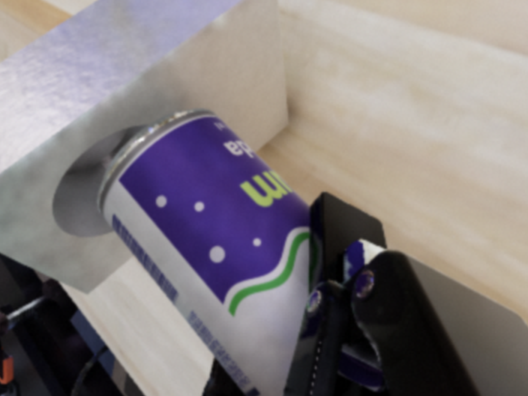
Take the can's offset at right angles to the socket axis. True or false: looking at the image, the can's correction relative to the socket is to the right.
False
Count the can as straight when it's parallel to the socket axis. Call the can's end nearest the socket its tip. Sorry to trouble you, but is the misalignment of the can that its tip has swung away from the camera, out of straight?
No
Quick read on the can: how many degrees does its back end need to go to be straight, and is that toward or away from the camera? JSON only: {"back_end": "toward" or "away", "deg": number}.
{"back_end": "toward", "deg": 11}
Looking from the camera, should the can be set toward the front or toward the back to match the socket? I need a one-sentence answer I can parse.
It should be set toward the back.
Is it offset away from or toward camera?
Toward
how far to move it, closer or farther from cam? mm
farther, 9 mm
